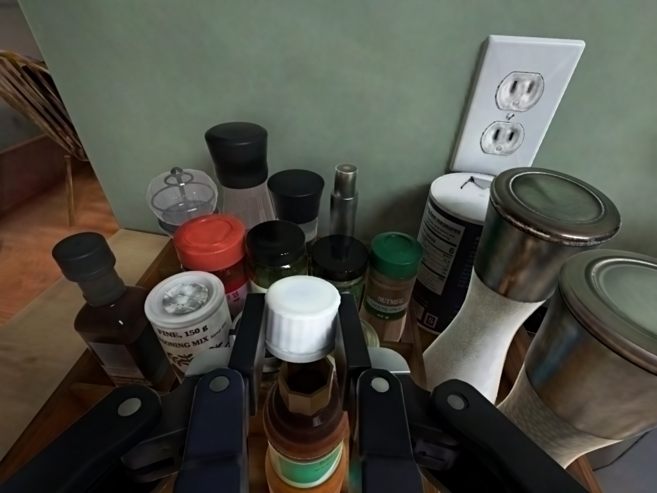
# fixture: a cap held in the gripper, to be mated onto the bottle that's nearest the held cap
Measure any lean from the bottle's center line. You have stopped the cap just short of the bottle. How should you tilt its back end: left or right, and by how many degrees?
Left, 4°
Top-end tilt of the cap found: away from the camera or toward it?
The top end is tilted 13° away from the camera.
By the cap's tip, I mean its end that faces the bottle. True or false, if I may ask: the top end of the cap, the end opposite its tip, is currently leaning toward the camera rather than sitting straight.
False
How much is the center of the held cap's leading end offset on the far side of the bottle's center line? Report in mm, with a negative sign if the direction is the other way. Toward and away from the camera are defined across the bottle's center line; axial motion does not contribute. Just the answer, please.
+1
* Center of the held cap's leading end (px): (300, 334)
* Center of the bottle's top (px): (306, 370)
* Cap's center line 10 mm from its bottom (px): (301, 313)
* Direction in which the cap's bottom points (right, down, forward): [-0.08, 0.90, 0.44]
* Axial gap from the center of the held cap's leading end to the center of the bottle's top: 25 mm
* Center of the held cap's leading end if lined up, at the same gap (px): (305, 335)
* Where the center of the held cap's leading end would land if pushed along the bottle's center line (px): (301, 369)
